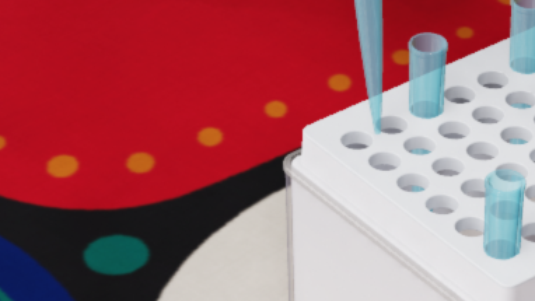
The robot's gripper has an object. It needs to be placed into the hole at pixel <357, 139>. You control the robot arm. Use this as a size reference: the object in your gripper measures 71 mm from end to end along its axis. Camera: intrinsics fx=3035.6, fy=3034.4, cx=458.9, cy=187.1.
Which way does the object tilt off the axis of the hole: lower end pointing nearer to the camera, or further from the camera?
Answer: nearer

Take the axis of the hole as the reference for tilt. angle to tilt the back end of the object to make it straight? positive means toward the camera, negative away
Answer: +4°

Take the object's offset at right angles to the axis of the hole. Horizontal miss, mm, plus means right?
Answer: 4.8 mm

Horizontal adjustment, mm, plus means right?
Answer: -4.8 mm

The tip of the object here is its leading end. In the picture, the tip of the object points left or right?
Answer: right

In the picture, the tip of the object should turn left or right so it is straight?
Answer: left

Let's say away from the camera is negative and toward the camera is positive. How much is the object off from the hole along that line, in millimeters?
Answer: -2.5 mm

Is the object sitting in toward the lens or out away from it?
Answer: out

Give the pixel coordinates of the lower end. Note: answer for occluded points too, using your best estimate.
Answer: (377, 133)

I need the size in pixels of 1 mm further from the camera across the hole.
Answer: 2.5

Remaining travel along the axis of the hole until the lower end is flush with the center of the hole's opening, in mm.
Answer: 0.3 mm

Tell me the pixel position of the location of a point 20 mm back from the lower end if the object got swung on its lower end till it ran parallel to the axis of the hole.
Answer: (379, 63)
